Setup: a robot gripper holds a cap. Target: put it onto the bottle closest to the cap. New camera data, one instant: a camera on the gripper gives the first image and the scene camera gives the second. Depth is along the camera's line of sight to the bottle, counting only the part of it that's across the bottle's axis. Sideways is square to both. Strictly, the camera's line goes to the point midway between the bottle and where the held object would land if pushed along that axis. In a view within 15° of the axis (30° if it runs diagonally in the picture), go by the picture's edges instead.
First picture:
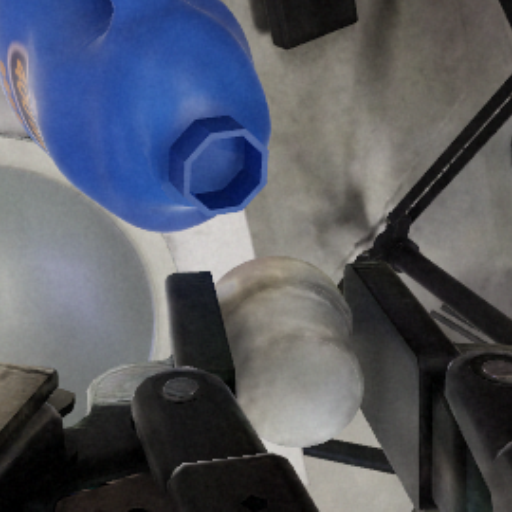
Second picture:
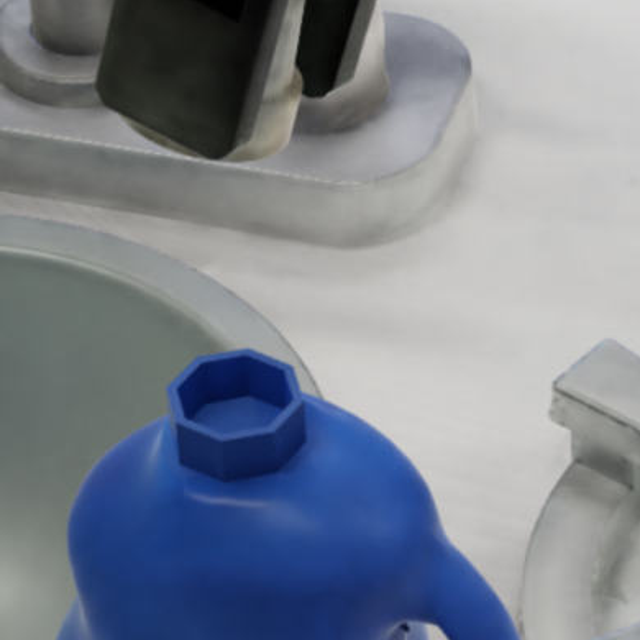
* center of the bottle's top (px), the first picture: (226, 173)
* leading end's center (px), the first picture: (272, 322)
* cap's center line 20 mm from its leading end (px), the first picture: (294, 380)
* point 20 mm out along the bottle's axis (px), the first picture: (273, 217)
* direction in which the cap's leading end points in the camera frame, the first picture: [0.02, -0.25, 0.97]
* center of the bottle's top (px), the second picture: (234, 393)
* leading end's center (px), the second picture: (201, 118)
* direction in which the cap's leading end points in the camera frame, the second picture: [-0.28, 0.82, 0.50]
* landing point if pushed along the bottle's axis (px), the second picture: (220, 334)
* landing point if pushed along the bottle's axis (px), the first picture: (181, 219)

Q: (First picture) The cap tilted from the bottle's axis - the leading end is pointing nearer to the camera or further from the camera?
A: further

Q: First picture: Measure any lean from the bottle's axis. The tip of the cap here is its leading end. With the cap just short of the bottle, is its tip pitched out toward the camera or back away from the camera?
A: Back away from the camera

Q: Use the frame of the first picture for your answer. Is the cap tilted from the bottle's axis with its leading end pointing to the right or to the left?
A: right

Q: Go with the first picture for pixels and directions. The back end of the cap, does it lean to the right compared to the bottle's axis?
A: no
